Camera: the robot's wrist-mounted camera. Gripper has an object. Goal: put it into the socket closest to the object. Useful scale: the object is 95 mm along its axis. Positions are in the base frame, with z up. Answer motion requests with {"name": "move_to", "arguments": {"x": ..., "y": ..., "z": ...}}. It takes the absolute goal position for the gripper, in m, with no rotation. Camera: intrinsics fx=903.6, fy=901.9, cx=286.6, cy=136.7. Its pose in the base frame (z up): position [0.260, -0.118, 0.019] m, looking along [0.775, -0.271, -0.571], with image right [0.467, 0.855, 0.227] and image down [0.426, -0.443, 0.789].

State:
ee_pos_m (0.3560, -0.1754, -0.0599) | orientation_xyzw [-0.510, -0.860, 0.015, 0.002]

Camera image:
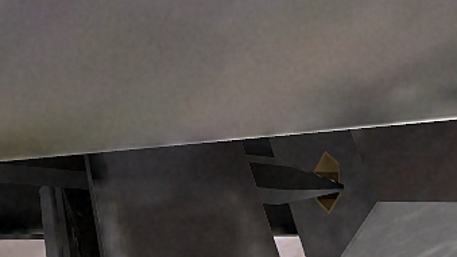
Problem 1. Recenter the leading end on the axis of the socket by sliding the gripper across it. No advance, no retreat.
{"name": "move_to", "arguments": {"x": 0.3605, "y": -0.1807, "z": -0.0659}}
